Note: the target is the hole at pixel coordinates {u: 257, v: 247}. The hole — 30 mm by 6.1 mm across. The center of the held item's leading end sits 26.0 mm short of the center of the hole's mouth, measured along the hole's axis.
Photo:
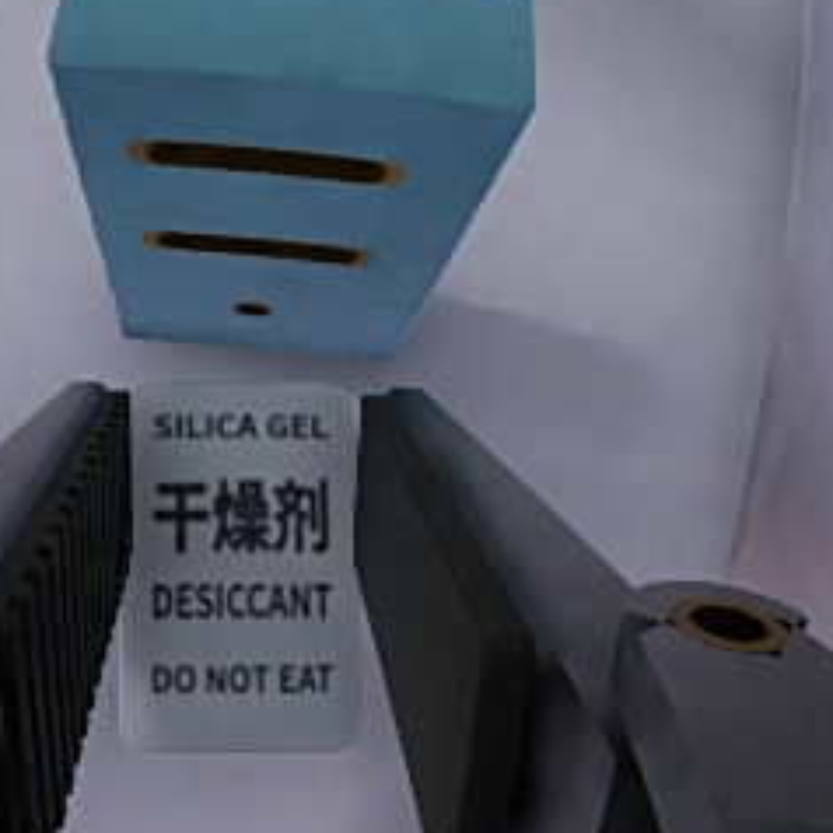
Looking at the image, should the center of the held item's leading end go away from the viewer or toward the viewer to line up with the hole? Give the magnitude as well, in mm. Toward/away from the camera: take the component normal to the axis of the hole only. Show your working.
Leading end at (241, 381), hole at (257, 247)
Gap along the axis ≈ 26.0 mm
Pushed straight in, it lands at (259, 195)
Its miss has a component of 51.6 px toward the viewer
Scale that way ≈ 3.07 px/mm
Offset = 51.6 / 3.07 = 16.8 mm
Answer: 16.8 mm away
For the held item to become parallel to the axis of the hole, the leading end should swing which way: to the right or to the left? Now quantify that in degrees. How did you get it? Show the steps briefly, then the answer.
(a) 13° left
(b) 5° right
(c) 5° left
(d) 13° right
Leading end at (241, 381)
30 mm back along its center line: (241, 624)
If it were straight, that would be at (218, 624)
The difference has a component of 22.8 px to the right
At about 8.47 px/mm, that's 22.8 / 8.47 = 2.7 mm
Its tail end leans asin(2.7 / 30) = 5° that way, so its leading end points to the left
Answer: b
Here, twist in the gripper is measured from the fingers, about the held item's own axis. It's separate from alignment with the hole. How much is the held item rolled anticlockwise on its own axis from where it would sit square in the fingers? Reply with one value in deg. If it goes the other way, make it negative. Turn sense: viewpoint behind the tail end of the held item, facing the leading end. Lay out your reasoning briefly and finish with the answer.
Across its leading end, its midline runs from (134, 382) to (347, 383)
Square in the fingers, that would run from (134, 382) to (347, 382)
So it's rolled about 1° clockwise
Answer: -1
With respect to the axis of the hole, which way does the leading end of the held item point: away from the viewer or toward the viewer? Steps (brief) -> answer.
If it were straight, the held item would be seen about 73° from end-on
It's seen about 69° from end-on
Its tail end leans 73 - 69 = 4° toward the viewer, so its leading end points away from the viewer
Answer: away
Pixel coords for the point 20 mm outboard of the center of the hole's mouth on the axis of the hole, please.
(245, 375)
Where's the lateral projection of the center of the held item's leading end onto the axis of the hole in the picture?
(241, 416)
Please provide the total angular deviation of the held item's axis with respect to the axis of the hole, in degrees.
7
